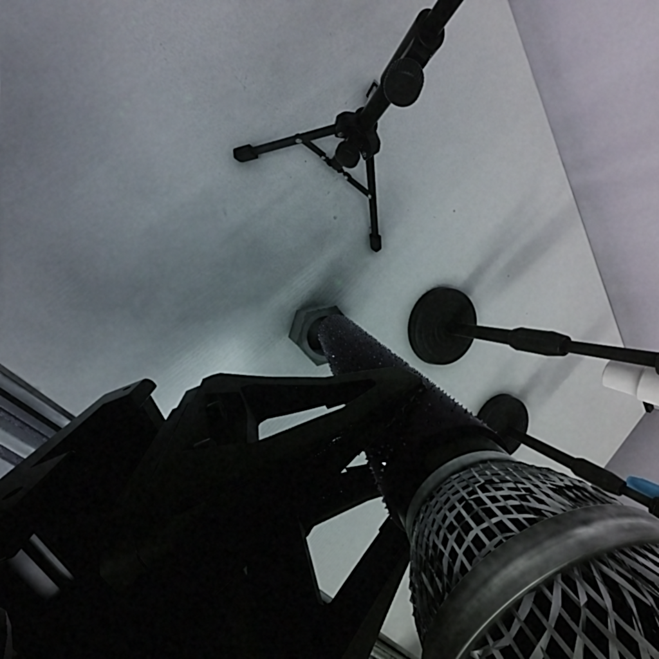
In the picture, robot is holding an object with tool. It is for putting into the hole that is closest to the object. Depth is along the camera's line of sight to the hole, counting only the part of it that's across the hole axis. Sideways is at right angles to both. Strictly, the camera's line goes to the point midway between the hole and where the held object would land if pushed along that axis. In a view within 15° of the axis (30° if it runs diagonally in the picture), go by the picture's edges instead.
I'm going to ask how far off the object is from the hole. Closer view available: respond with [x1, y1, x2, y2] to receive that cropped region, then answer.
[300, 260, 440, 400]
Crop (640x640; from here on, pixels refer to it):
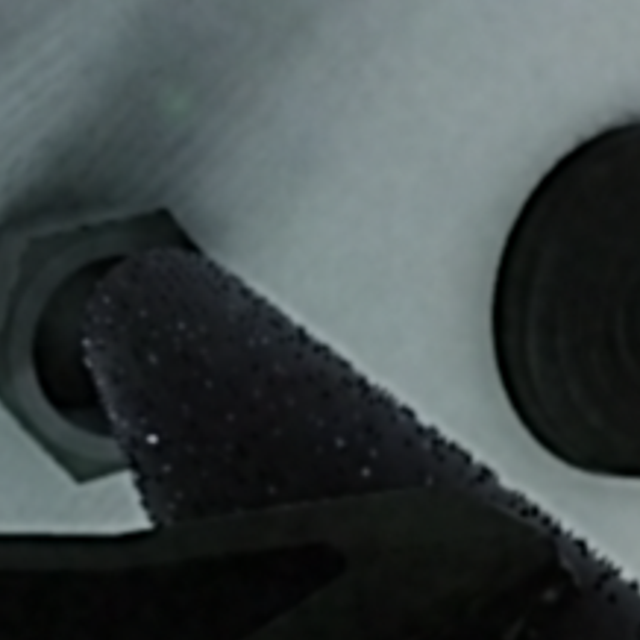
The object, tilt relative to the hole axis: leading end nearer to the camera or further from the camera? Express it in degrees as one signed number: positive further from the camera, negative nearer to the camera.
5.8
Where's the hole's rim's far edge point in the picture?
x=200, y=381
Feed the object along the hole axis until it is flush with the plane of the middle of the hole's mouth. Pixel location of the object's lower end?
x=139, y=317
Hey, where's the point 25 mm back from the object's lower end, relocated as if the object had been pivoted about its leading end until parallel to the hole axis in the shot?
x=208, y=345
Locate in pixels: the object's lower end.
x=163, y=327
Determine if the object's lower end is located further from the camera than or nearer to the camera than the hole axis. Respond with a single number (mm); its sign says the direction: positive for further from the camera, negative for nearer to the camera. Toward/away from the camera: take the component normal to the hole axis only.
0.8
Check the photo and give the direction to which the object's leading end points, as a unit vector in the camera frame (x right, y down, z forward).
[-0.16, -0.24, 0.96]
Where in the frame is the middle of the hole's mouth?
x=122, y=347
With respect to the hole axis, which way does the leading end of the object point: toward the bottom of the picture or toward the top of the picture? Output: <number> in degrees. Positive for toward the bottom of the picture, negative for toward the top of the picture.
-9.5
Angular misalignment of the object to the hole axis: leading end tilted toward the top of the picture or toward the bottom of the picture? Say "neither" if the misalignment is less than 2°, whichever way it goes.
Up
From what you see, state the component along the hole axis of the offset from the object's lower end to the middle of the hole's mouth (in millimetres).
15.8 mm
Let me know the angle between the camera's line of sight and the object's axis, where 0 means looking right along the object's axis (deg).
18.1°
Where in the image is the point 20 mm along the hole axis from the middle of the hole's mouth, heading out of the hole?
x=152, y=361
